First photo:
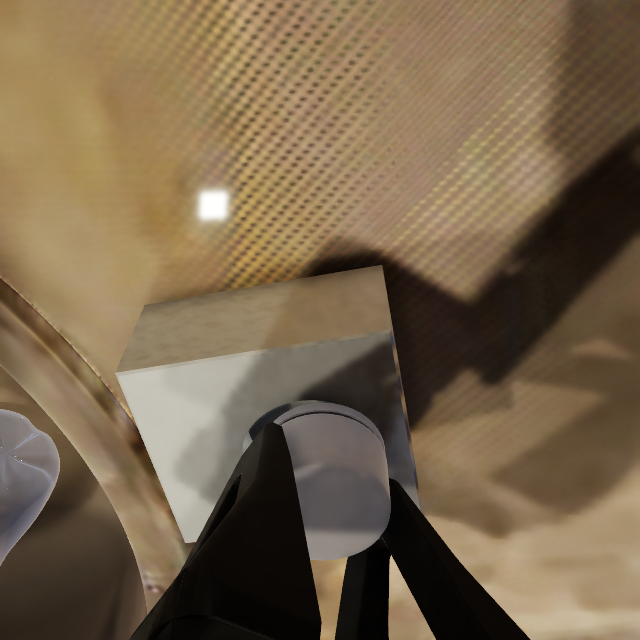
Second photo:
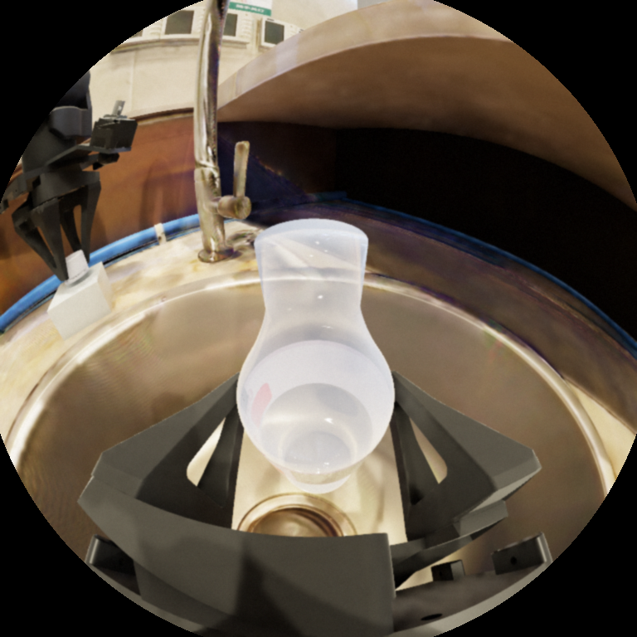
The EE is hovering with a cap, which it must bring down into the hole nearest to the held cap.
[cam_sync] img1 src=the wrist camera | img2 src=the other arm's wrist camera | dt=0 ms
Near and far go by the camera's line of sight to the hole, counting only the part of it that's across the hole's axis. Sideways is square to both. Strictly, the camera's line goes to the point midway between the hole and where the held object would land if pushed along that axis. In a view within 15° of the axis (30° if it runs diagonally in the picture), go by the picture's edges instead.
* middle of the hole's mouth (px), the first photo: (311, 456)
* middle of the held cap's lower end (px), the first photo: (323, 451)
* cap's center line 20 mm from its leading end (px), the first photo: (321, 510)
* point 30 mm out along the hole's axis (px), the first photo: (309, 548)
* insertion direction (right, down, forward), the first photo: [0.01, -0.51, 0.86]
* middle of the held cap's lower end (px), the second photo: (77, 276)
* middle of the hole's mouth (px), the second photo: (80, 278)
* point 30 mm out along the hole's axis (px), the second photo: (69, 250)
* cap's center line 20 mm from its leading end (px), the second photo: (70, 258)
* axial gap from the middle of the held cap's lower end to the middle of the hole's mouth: 2 mm
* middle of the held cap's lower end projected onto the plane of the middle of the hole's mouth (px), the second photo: (78, 278)
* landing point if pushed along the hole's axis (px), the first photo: (323, 445)
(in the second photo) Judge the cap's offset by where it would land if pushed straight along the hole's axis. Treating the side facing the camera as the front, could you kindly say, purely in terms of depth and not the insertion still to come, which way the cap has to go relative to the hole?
Toward the front
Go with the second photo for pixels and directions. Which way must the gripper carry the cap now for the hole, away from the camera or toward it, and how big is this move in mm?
Toward the camera, 4 mm.
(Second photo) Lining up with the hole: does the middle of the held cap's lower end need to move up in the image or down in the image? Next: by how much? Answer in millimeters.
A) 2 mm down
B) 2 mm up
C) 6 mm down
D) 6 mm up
B
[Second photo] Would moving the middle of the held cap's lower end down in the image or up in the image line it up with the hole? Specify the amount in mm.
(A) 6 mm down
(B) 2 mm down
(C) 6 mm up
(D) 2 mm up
D
